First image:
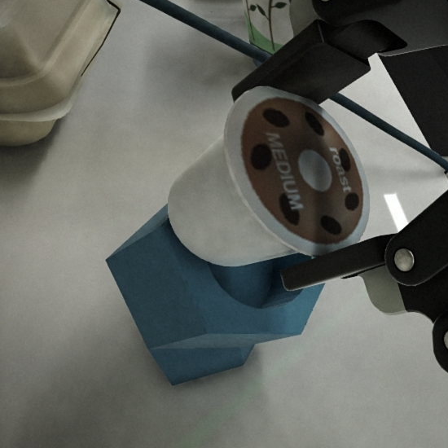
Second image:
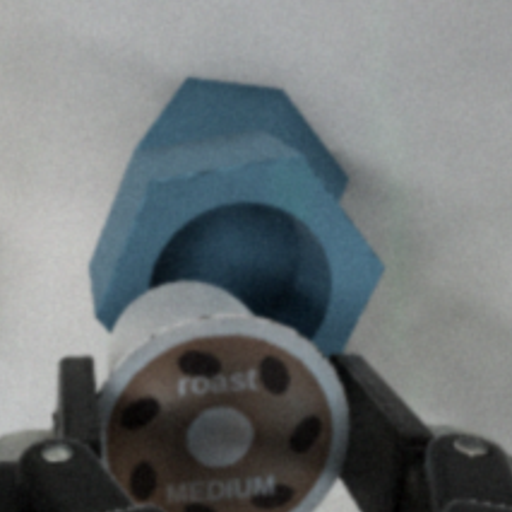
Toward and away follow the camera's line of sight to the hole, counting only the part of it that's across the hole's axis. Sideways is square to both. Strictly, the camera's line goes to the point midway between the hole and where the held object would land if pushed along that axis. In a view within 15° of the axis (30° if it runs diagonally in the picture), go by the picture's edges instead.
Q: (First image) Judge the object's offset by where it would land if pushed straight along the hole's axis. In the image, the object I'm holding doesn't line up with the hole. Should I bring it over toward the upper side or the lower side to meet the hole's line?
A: lower
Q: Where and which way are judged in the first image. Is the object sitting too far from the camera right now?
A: No
